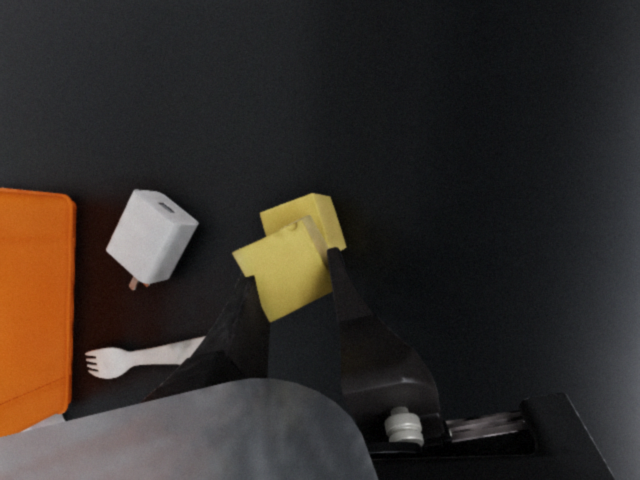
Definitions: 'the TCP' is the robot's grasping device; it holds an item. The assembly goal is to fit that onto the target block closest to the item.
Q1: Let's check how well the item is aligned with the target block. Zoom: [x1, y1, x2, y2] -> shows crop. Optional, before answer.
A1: [220, 160, 420, 360]
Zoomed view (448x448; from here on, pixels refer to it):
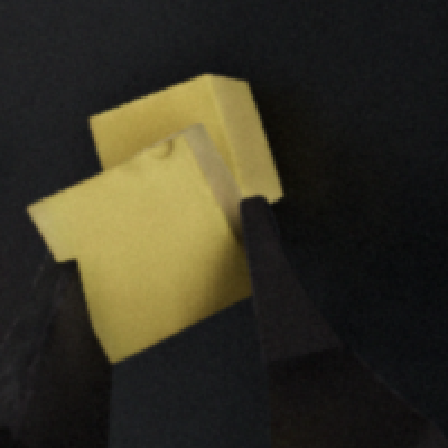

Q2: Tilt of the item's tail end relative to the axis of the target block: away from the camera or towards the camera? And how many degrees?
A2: Towards, 12.2 degrees

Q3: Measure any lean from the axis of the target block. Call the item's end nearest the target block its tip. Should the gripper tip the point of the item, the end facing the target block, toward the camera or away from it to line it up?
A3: Toward the camera

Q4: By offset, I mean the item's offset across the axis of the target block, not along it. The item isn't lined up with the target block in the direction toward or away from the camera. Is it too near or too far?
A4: Too near

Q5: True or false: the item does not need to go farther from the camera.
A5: False

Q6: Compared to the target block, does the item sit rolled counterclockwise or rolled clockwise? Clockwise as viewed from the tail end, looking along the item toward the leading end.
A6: Counterclockwise

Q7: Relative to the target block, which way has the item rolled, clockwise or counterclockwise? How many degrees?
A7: Counterclockwise, 10.7 degrees

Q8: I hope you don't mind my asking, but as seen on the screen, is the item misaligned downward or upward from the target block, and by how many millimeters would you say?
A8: Downward, 14.0 mm

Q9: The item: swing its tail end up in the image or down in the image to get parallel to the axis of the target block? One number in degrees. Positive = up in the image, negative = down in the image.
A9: 6.1

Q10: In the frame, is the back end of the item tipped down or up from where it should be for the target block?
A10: down

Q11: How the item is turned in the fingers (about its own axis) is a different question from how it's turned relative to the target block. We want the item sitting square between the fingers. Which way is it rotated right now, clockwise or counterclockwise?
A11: Right now it's rotated counterclockwise, by 13.9°.

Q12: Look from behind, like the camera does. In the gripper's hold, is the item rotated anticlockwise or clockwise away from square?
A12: It's rotated anticlockwise by 13.9 degrees.
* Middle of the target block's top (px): (164, 162)
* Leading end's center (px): (175, 219)
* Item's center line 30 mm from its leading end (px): (149, 246)
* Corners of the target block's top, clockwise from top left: (86, 116), (207, 72), (247, 210), (123, 246)
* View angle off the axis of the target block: 23.7 degrees
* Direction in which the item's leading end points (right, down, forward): [0.11, -0.12, 0.99]
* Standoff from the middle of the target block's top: 8.0 mm
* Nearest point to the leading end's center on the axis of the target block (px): (150, 163)
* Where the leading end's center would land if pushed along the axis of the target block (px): (188, 216)
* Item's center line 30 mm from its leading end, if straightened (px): (115, 235)
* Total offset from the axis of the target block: 14.5 mm
